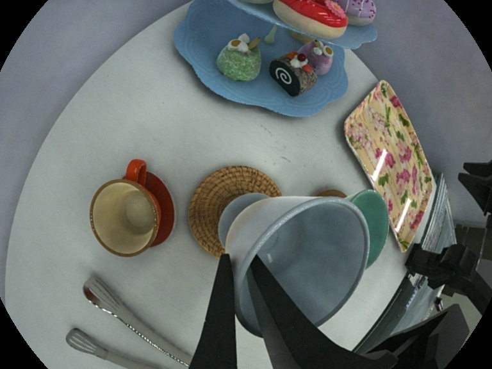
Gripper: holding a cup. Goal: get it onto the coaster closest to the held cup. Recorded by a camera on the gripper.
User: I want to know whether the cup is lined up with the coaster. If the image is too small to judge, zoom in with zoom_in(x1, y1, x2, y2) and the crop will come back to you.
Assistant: zoom_in(160, 110, 370, 320)
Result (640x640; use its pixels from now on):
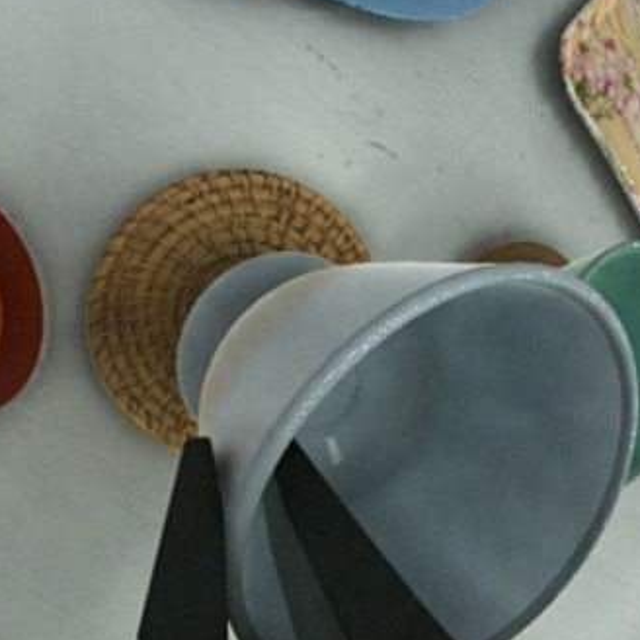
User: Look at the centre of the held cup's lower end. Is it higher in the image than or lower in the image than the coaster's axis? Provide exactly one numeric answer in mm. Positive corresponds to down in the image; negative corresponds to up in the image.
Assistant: 6.5
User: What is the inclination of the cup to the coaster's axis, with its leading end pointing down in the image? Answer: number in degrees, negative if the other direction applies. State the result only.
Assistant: -6
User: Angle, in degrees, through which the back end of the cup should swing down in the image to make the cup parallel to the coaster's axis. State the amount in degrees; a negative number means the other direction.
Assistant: -6
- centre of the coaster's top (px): (242, 322)
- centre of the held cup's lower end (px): (283, 357)
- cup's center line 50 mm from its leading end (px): (358, 420)
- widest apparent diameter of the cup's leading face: 211 px
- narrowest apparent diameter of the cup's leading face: 189 px
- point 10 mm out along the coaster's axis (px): (247, 327)
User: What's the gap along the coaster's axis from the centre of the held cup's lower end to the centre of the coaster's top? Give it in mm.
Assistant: Hard to tell when looking along the axis: probably 27 to 48 mm. A side view would settle it.
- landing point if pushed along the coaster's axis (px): (260, 339)
